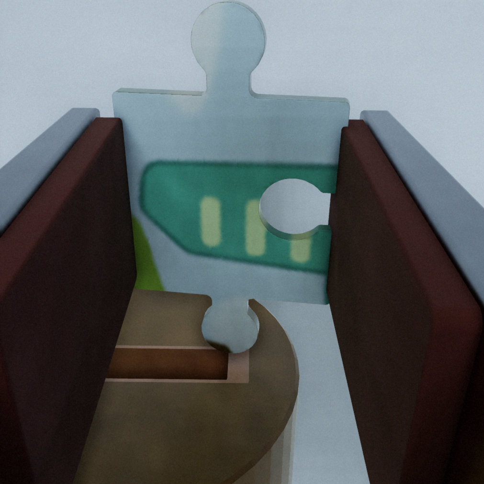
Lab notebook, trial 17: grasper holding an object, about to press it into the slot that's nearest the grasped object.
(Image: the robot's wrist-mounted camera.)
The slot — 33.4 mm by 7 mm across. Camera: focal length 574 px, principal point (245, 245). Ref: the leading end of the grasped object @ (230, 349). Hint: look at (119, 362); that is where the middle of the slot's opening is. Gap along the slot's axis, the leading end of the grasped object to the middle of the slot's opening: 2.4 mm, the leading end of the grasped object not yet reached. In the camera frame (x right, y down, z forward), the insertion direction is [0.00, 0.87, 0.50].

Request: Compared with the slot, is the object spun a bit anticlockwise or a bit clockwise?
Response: clockwise
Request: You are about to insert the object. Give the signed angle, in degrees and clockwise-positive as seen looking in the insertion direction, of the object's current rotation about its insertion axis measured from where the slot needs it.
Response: +7°
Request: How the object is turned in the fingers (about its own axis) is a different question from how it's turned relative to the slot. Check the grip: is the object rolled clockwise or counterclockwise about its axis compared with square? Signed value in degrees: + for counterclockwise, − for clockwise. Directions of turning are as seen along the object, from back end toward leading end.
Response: -8
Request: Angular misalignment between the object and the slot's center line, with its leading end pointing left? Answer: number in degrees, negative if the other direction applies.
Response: 0
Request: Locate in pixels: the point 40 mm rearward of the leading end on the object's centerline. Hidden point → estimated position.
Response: (229, 83)
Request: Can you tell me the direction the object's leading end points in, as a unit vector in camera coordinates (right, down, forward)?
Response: [-0.01, 0.87, 0.49]
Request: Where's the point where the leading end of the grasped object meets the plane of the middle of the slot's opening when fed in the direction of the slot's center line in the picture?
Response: (230, 361)
